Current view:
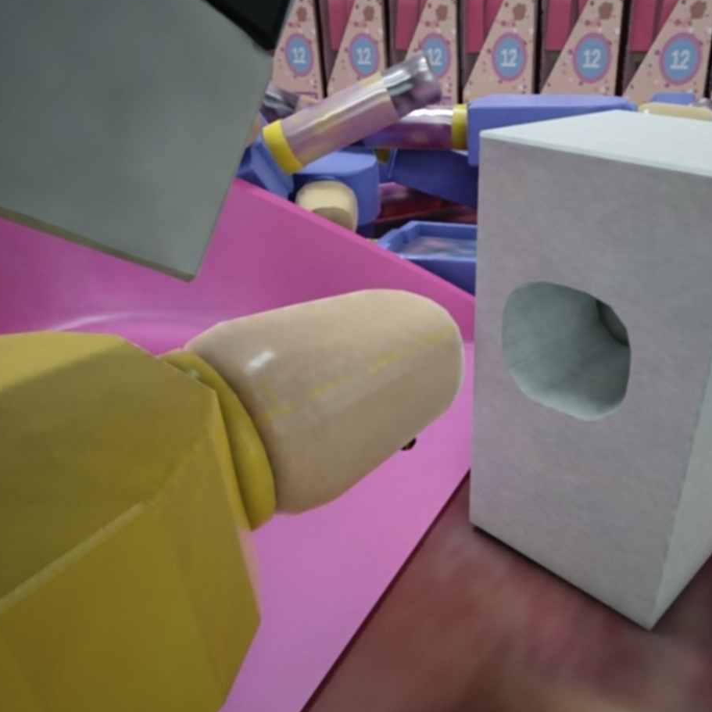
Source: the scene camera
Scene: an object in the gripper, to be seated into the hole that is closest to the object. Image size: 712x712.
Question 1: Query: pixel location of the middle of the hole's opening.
[561, 351]
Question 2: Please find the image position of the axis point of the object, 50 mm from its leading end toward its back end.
[99, 496]
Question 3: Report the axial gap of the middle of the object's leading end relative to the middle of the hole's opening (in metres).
0.027 m
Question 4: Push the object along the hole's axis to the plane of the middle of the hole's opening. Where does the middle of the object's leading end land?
[527, 297]
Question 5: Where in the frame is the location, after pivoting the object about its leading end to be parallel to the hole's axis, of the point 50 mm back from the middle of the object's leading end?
[95, 487]
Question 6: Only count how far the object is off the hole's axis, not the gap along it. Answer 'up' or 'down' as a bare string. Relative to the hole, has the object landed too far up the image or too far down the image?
up
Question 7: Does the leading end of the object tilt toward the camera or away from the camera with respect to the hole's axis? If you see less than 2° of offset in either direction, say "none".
none
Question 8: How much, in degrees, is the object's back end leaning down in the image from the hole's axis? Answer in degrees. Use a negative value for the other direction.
1
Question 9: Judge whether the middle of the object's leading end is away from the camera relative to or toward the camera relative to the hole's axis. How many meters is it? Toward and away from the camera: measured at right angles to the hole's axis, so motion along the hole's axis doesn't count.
away, 0.002 m
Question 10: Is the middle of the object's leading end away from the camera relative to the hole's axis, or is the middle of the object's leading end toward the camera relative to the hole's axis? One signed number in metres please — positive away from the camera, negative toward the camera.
0.002
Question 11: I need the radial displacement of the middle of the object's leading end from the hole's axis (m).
0.012 m
